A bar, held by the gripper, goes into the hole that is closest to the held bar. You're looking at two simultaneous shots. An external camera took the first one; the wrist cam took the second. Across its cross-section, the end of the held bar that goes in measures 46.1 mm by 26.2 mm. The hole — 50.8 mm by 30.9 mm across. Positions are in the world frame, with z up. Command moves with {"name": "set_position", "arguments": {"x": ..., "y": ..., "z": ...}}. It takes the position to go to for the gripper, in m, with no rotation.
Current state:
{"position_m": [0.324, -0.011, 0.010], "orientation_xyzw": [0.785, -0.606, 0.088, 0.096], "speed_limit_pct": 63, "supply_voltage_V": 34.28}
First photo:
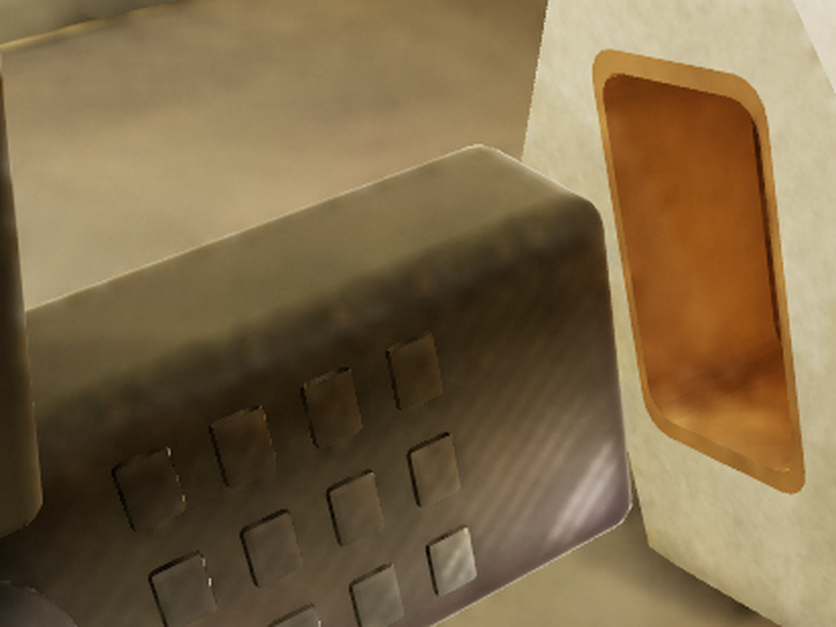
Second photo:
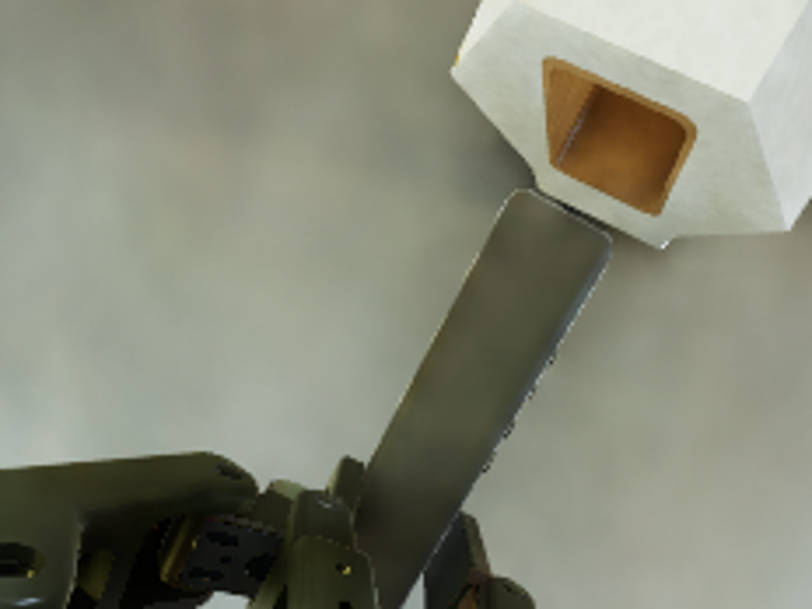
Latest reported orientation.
[0.785, -0.606, 0.088, 0.096]
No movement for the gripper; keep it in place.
{"name": "set_position", "arguments": {"x": 0.324, "y": -0.011, "z": 0.010}}
